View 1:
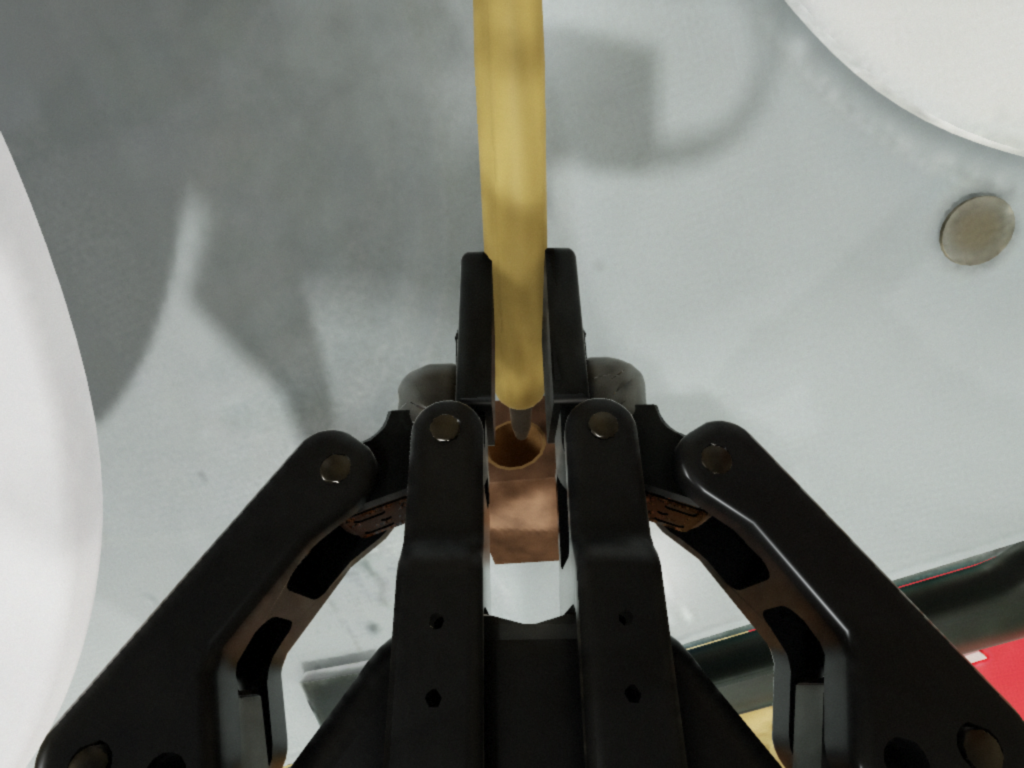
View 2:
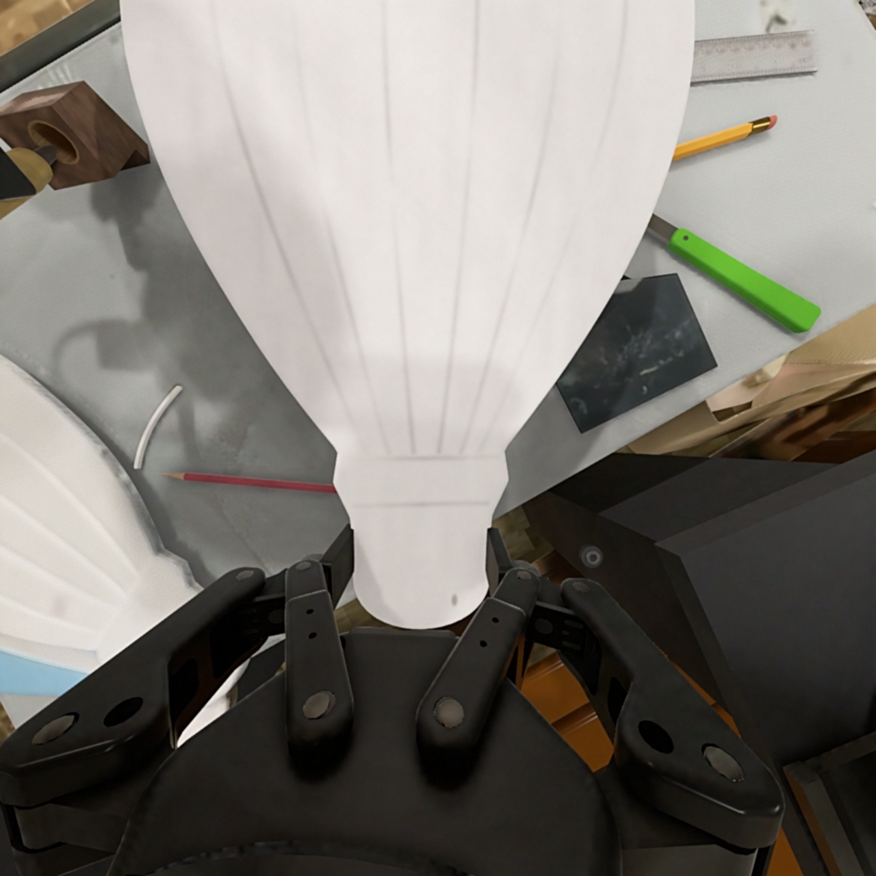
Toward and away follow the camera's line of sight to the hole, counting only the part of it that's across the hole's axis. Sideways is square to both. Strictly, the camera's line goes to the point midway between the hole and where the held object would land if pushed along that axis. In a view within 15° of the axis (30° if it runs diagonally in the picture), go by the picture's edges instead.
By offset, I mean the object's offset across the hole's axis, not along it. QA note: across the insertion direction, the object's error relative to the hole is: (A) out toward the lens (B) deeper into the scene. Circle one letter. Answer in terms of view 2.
B

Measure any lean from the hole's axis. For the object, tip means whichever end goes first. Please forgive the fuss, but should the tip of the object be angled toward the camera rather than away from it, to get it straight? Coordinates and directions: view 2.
No

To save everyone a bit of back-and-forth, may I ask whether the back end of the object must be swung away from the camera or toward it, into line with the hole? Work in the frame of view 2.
Toward

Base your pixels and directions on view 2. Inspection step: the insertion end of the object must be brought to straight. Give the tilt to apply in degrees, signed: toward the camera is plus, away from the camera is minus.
-8°

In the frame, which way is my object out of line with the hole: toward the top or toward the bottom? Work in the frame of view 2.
bottom
